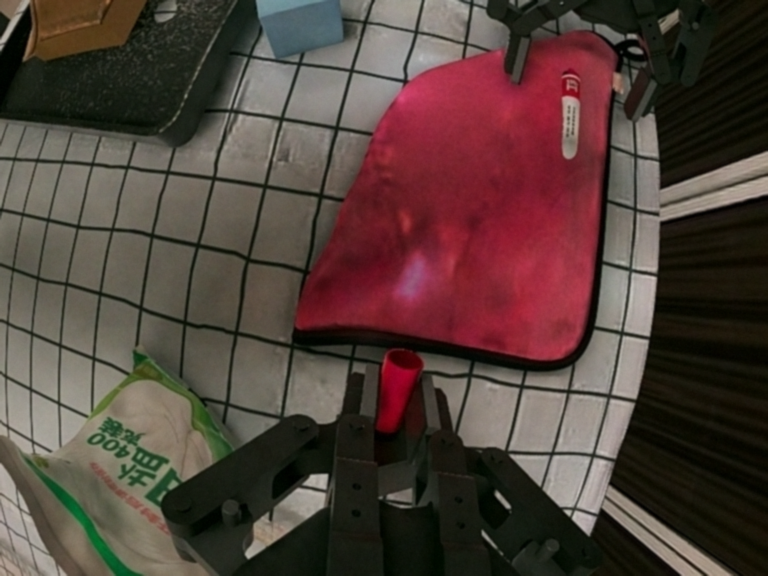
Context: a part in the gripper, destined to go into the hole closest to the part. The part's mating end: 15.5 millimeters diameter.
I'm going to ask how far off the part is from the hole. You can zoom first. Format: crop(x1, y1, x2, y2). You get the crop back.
crop(310, 300, 460, 450)
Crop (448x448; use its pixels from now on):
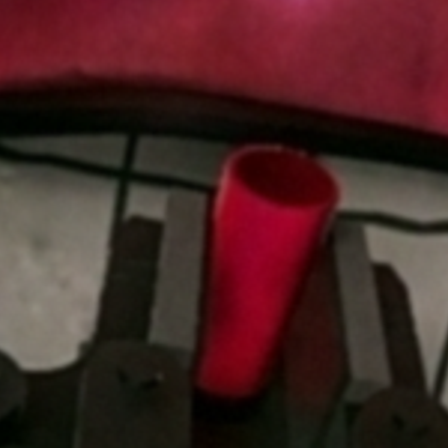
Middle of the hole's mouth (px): [220, 383]
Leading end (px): [223, 369]
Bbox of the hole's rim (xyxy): [168, 346, 271, 424]
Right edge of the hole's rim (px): [270, 400]
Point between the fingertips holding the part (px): [251, 283]
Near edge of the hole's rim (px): [207, 420]
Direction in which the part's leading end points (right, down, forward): [-0.23, 0.90, 0.36]
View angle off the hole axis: 43.6°
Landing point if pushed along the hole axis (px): [219, 382]
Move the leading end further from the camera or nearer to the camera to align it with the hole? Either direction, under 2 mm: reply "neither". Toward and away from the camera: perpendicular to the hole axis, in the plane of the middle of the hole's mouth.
neither
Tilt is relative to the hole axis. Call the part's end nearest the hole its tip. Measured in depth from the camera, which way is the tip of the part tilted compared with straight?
Toward the camera
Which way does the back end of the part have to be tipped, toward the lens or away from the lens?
Toward the lens
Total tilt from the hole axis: 4.9°
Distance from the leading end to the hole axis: 0.3 mm
